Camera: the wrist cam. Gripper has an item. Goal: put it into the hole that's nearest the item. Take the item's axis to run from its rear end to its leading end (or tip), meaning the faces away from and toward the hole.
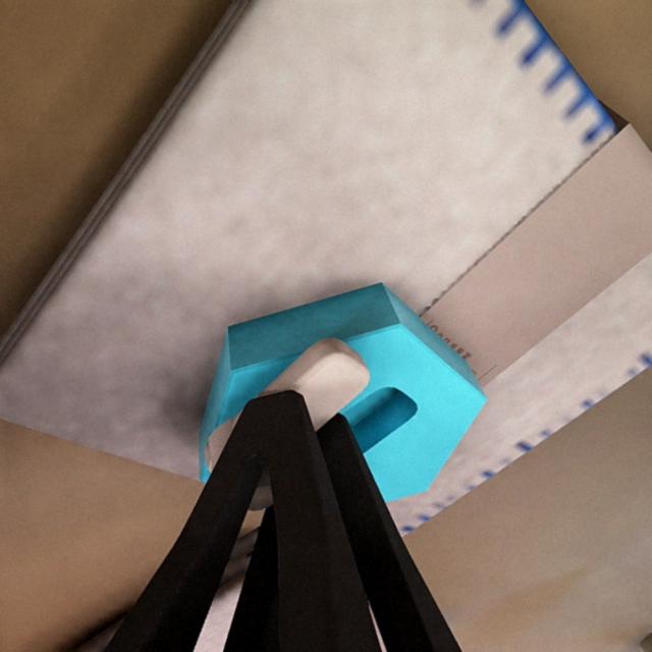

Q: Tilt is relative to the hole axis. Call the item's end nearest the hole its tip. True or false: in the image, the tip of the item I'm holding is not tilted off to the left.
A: False
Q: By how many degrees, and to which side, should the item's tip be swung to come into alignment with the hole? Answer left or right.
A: 8 degrees, right
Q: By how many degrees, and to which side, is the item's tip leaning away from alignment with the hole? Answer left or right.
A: 8 degrees, left
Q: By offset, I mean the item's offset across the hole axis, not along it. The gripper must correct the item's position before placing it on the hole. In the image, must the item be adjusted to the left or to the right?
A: To the right
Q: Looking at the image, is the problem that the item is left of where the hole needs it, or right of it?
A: It's left of it.
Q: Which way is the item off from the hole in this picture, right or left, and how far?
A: Left, 14.5 mm
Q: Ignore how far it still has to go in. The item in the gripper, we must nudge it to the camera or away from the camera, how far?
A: Away from the camera, 27.5 mm.
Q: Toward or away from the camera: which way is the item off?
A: Toward the camera
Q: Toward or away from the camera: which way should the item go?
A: Away from the camera
